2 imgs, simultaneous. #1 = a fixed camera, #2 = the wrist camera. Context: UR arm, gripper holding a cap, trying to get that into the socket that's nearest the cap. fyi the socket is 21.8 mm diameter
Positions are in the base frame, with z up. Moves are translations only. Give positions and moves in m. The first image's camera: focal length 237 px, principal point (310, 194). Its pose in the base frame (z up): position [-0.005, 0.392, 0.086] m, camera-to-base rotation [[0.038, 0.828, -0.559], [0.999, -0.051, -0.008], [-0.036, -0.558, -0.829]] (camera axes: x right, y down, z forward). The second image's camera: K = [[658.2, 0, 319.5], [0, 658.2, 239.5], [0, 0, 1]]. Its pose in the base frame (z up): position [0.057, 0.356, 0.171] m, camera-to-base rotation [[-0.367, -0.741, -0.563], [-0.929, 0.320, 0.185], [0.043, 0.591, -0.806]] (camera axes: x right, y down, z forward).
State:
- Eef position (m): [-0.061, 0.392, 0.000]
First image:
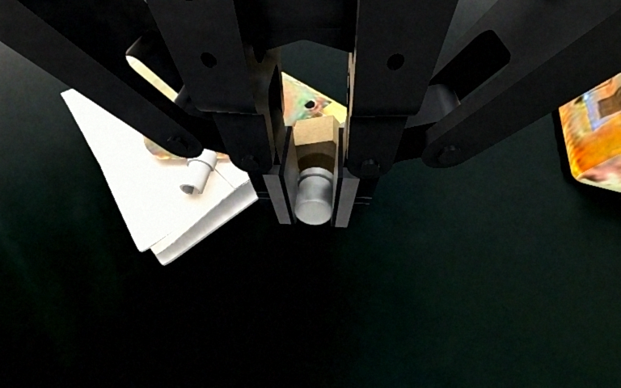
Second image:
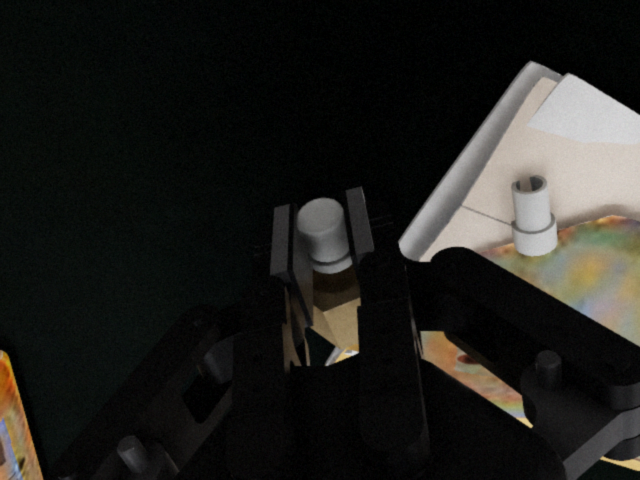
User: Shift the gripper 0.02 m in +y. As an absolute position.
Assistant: [-0.061, 0.412, 0.000]
